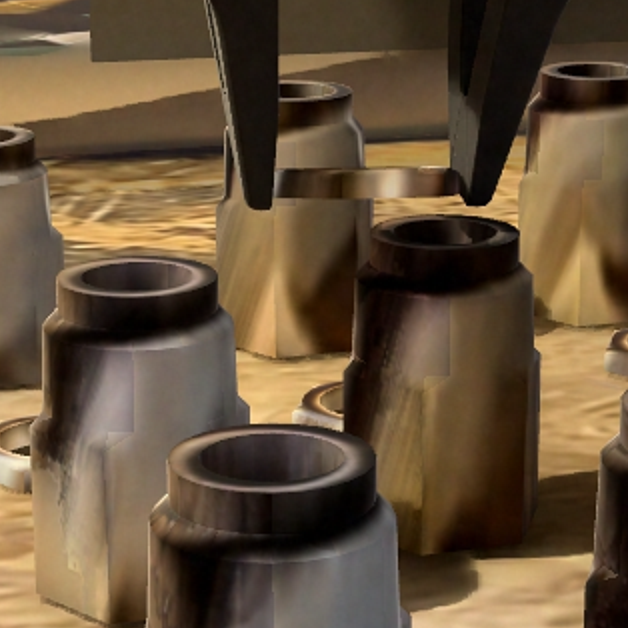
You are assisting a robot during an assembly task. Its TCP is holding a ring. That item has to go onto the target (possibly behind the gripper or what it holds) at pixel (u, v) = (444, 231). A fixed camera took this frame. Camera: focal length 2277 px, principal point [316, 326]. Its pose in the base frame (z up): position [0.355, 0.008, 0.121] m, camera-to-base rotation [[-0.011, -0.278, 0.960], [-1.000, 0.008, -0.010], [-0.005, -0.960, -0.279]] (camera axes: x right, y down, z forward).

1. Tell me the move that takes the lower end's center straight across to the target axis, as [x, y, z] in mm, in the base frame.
[-4.5, -11.1, 0.0]
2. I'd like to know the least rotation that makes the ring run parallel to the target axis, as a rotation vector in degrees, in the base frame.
[0, -12, 0]
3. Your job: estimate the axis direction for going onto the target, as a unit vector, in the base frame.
[0.00, 0.00, -1.00]
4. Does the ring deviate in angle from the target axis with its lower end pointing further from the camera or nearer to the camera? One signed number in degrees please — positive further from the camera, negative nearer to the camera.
-12
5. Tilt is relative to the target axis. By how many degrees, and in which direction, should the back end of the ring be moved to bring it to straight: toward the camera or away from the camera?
12°, toward the camera
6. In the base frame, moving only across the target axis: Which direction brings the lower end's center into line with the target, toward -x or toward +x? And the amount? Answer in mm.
-x, 4.5 mm
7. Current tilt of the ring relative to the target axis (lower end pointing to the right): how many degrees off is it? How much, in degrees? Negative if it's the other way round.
1
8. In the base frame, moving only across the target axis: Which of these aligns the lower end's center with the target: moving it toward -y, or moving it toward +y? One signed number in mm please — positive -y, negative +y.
11.1
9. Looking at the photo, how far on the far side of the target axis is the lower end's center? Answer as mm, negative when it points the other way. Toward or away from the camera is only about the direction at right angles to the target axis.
4.0
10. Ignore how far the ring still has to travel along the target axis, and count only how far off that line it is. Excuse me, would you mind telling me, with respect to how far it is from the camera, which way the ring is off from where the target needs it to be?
Too far from the camera
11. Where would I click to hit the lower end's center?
[364, 196]
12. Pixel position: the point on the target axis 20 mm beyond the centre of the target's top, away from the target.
[446, 91]
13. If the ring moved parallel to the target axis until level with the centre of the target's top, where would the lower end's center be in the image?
[364, 224]
